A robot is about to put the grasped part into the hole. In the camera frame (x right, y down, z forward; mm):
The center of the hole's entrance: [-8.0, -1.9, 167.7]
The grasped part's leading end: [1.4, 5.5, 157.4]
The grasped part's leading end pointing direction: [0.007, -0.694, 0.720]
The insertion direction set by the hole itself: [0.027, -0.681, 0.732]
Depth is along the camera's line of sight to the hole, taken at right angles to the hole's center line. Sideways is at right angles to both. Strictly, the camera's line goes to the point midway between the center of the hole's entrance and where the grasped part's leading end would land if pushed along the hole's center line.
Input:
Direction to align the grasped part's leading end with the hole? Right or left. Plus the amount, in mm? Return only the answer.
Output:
10 mm left

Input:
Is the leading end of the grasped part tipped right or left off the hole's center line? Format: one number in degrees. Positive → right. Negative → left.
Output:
-1.1

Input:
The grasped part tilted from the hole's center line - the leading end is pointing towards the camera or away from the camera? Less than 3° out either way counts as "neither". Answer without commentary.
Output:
neither
